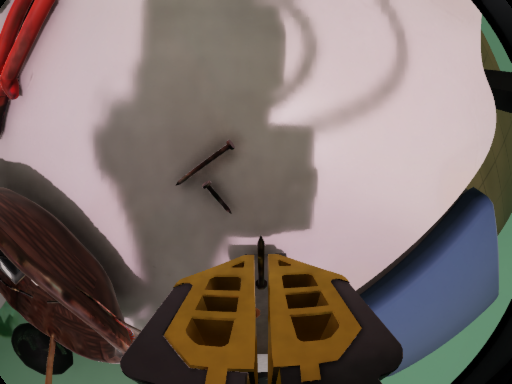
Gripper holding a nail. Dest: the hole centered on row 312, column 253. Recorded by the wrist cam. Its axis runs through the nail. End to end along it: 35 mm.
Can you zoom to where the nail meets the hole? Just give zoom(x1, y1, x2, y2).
zoom(200, 230, 320, 350)
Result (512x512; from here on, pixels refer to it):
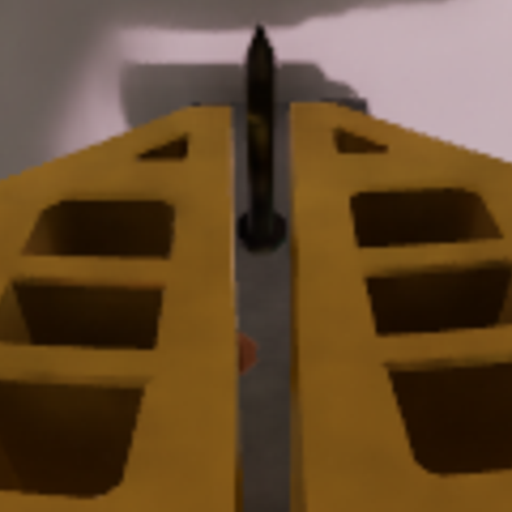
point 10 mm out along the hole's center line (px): [227, 310]
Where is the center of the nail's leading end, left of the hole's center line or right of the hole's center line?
right
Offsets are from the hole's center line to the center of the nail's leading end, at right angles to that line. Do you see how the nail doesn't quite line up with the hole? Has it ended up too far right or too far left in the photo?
It's ended up too far right.
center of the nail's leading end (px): [261, 234]
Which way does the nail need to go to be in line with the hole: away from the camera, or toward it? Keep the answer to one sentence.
It needs to go toward the camera.
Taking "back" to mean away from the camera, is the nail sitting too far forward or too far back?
too far back
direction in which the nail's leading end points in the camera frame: [0.02, 0.84, 0.54]
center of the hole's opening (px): [230, 353]
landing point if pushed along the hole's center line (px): [262, 331]
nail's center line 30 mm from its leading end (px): [259, 60]
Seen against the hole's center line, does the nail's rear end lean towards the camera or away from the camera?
towards
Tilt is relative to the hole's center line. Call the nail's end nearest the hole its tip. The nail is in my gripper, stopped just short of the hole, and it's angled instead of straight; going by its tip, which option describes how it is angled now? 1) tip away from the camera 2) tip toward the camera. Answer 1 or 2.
1
